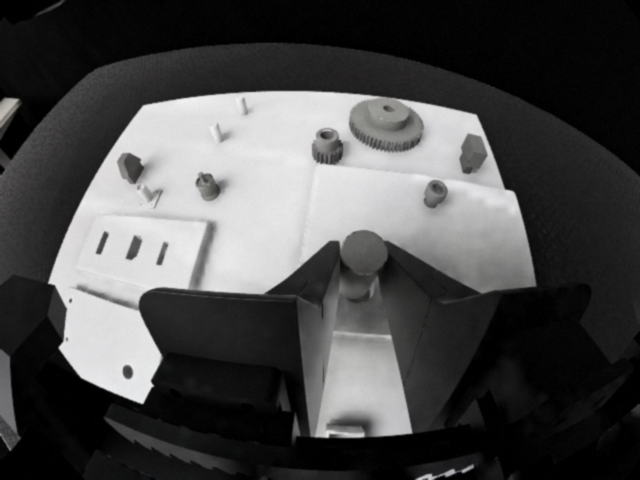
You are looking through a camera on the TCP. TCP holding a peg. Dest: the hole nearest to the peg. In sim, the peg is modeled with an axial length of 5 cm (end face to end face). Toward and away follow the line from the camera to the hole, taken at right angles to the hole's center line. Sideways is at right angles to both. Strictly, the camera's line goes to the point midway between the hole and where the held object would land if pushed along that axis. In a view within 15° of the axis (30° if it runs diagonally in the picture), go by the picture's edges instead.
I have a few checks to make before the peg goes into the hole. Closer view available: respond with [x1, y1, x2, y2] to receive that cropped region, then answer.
[270, 210, 400, 340]
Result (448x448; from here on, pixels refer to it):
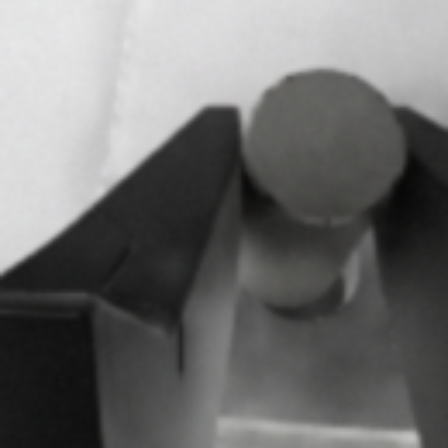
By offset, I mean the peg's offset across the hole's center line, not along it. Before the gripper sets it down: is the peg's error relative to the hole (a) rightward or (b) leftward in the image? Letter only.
b
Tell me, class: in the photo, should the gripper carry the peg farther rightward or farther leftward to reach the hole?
It should carry it farther rightward.
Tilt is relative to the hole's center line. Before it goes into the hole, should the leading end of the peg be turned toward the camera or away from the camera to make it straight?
toward
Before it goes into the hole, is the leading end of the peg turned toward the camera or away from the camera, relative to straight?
away
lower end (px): [286, 254]
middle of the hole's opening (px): [303, 265]
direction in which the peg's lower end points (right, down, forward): [0.04, 0.37, 0.93]
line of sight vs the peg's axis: 13°
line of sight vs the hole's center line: 18°
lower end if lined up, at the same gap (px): [304, 262]
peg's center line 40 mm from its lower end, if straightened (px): [321, 145]
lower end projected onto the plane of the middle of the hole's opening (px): [286, 257]
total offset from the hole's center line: 3 mm
